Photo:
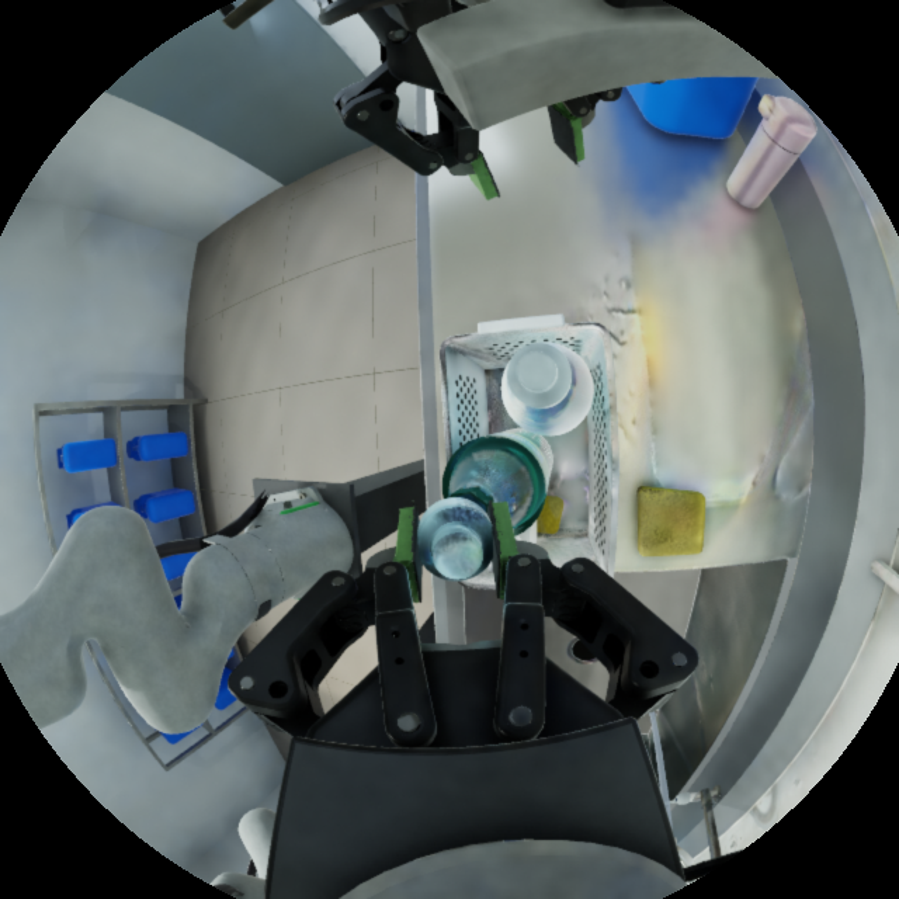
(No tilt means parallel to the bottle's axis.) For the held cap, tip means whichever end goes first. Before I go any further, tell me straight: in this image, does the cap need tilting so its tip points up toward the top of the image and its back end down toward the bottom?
Yes
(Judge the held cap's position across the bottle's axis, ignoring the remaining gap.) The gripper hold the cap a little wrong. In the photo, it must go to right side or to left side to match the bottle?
Left side
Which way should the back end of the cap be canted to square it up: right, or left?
It should be canted left.
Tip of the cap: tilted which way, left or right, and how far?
19.6° to the left
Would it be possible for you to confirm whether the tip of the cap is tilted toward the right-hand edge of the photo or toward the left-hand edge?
It is tilted toward the left-hand edge.
